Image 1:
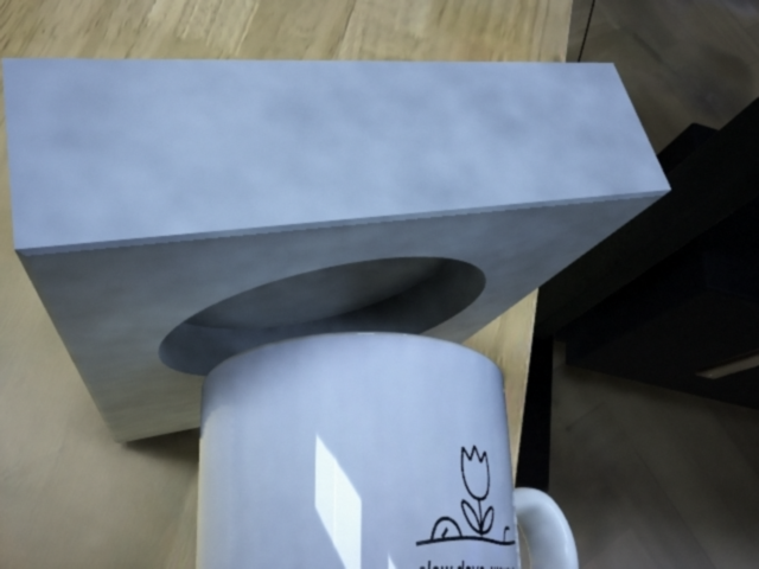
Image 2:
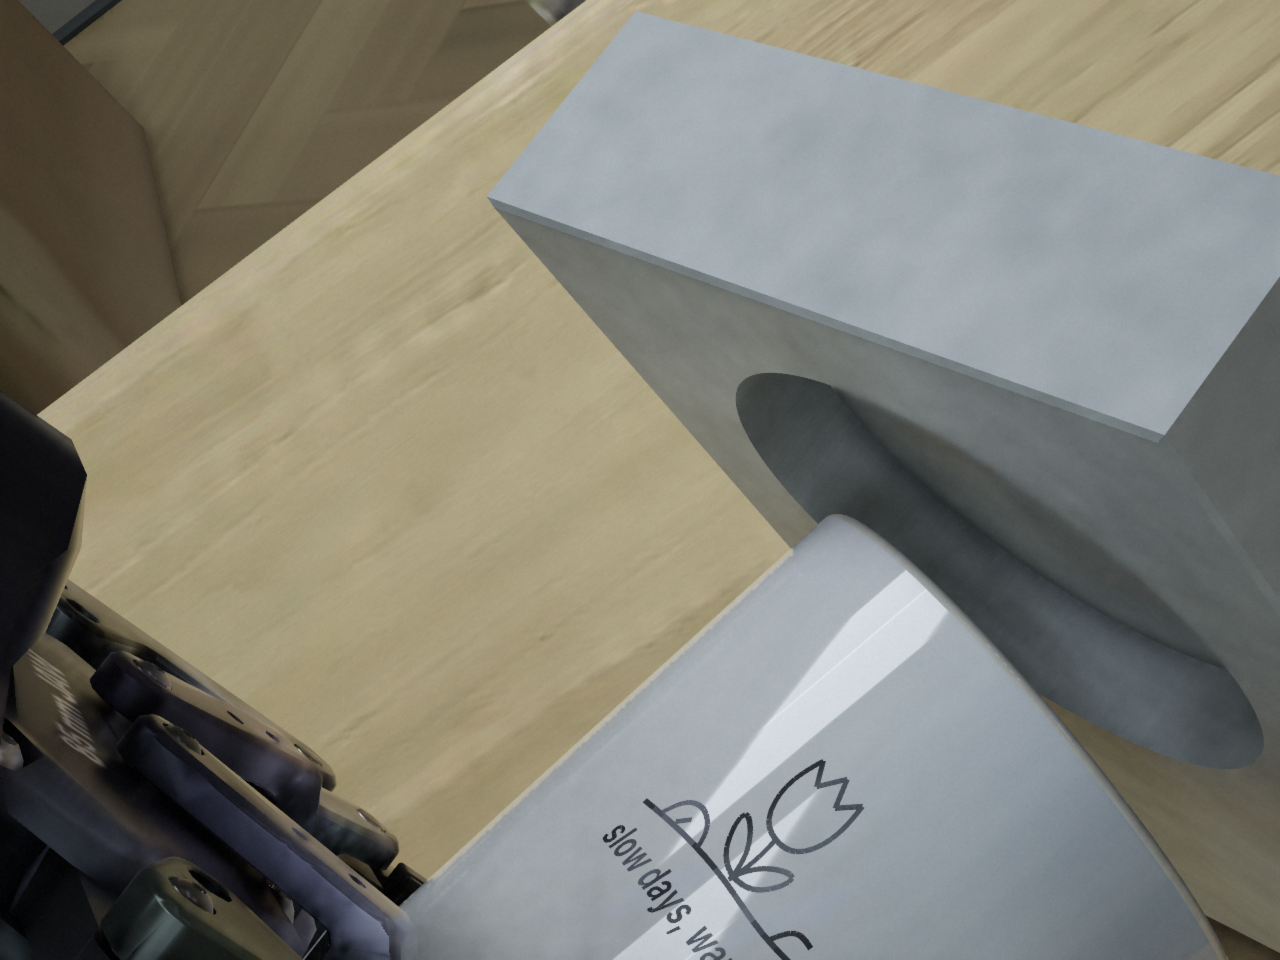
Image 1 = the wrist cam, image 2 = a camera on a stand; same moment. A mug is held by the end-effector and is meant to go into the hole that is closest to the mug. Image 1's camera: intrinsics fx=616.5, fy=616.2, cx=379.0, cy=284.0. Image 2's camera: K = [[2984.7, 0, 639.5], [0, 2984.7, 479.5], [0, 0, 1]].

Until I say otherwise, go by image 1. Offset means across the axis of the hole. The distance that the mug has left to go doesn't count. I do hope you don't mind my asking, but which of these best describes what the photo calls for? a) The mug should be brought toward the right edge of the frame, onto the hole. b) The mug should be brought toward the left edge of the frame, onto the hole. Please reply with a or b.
b
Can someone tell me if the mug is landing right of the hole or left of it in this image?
It's landing right of it.
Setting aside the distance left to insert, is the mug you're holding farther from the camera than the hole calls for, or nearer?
Farther
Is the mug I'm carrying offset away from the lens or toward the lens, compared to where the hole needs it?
It's offset away from the lens.
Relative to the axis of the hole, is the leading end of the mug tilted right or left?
right
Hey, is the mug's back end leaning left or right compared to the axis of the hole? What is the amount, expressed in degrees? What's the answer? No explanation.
left, 11°
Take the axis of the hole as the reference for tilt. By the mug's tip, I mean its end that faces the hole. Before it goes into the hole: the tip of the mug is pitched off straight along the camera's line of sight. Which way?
Away from the lens
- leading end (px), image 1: x=354, y=390
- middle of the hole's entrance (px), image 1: x=329, y=326
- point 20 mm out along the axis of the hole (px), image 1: x=346, y=400
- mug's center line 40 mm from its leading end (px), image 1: x=358, y=539
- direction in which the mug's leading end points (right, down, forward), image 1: [-0.05, -0.87, 0.49]
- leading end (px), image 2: x=1029, y=750
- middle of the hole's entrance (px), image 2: x=991, y=575
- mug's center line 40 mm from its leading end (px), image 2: x=802, y=937
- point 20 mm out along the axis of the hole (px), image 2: x=906, y=691
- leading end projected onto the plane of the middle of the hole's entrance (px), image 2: x=1091, y=664
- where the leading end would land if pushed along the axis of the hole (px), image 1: x=342, y=342
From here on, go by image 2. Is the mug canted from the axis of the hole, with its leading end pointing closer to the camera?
yes
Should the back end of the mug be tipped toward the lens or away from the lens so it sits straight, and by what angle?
Toward the lens, 5°
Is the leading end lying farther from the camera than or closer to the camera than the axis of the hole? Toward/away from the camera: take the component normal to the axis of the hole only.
farther
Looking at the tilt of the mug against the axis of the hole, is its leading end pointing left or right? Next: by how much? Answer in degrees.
right, 14°
